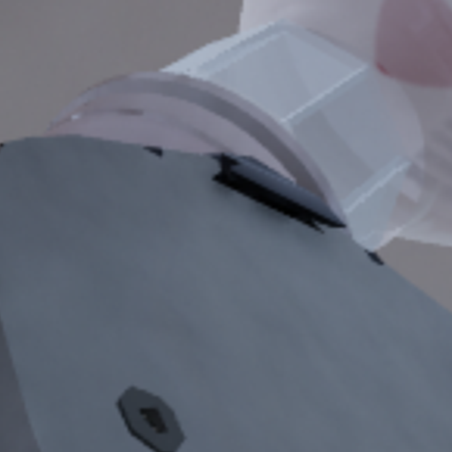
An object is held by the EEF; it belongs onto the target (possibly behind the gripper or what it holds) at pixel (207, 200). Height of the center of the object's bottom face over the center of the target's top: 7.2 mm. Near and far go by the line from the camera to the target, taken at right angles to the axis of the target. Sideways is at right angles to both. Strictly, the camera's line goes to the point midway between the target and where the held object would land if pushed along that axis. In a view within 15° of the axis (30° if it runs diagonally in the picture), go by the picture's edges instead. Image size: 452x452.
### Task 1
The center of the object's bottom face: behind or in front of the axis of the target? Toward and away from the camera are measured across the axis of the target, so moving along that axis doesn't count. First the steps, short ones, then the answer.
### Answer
Leading end at (190, 237), target at (207, 200)
Gap along the axis ≈ 7.2 mm
Pushed straight on, it lands at (232, 207)
Its miss has a component of 16.7 px toward the viewer
Scale that way ≈ 7.8 px/mm
Offset = 16.7 / 7.8 = 2.1 mm
So: in front
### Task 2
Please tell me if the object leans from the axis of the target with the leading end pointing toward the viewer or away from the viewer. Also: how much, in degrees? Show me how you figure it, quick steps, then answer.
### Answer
If it were straight, the object would be seen about 43° from end-on
It's seen about 43° from end-on
Its tail end leans 43 - 43 = 0°
So: 0 degrees
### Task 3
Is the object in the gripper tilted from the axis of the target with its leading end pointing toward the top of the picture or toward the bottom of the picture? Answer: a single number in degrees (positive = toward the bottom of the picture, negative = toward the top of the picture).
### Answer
-8
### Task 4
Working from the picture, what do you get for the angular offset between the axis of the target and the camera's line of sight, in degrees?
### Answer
42 degrees
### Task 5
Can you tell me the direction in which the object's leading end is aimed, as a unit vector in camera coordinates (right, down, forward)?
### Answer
[0.45, -0.30, 0.84]
